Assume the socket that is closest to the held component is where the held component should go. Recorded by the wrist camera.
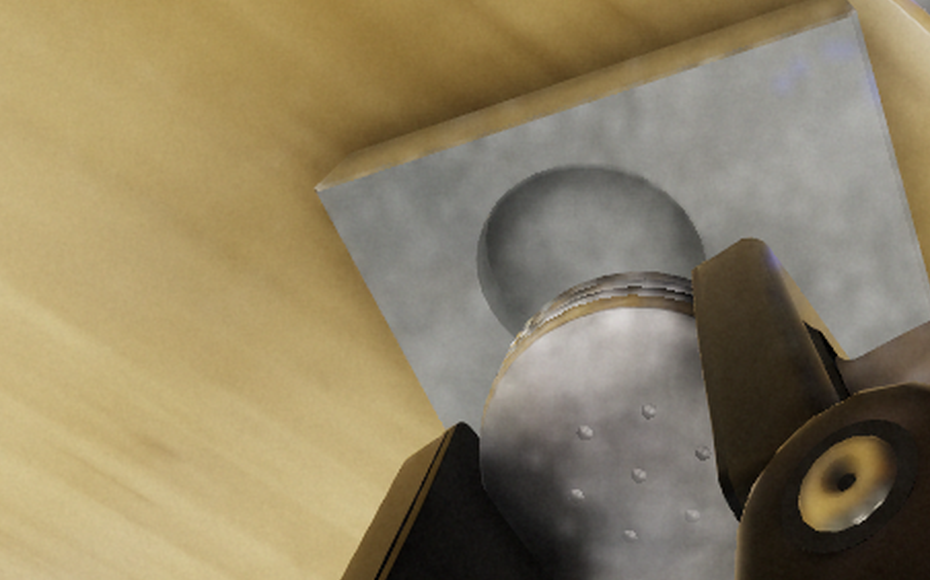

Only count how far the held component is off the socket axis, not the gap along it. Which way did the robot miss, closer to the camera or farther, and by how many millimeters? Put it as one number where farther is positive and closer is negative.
-10 mm
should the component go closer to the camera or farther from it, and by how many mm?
farther from the camera, 10 mm
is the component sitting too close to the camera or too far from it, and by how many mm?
too close to the camera, 10 mm
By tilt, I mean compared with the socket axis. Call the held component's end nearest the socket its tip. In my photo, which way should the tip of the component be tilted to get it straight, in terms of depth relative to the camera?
Toward the camera
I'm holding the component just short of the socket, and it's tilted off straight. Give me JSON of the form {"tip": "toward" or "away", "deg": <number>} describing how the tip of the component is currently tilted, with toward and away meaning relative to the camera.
{"tip": "away", "deg": 13}
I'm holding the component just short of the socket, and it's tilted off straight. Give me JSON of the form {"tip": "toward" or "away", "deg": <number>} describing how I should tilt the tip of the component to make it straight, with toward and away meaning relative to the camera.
{"tip": "toward", "deg": 13}
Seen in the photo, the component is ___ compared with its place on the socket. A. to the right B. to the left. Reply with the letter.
A
